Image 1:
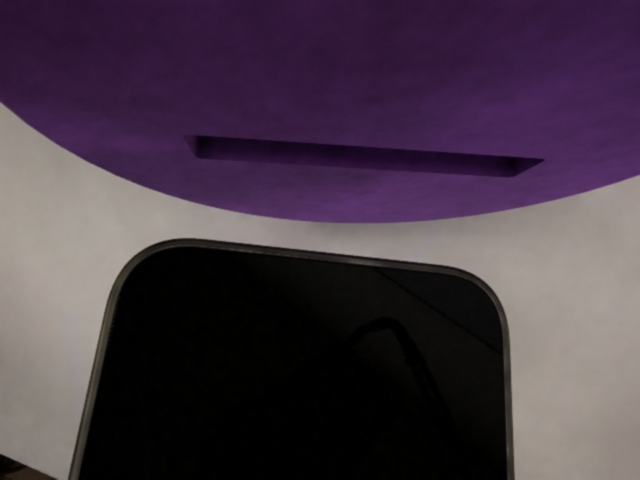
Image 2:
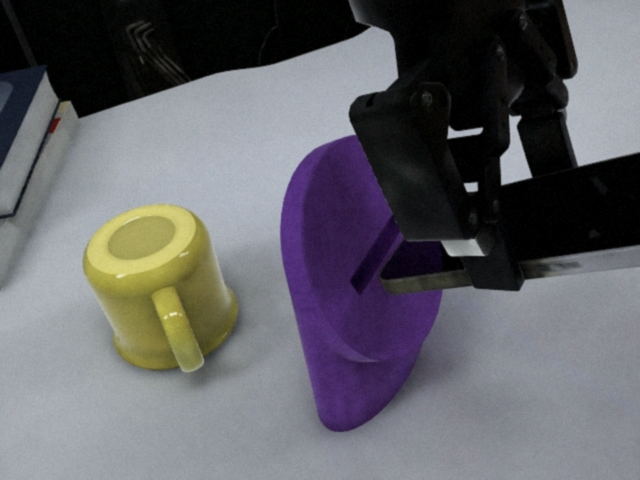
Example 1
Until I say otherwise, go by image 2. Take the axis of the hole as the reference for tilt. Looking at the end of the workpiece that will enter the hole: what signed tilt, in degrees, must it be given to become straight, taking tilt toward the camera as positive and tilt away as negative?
5°
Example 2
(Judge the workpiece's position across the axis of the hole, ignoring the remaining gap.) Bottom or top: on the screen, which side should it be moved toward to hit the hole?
top
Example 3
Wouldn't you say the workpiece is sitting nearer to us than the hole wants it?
Yes
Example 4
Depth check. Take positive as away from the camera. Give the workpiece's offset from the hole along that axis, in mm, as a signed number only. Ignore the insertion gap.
-8.9
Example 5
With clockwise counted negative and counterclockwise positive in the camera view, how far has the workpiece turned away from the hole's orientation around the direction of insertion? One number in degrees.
-2°
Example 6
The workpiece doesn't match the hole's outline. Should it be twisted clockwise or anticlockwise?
anticlockwise
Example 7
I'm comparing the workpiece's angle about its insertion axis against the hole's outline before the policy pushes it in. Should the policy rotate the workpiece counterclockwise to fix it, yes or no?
Yes.
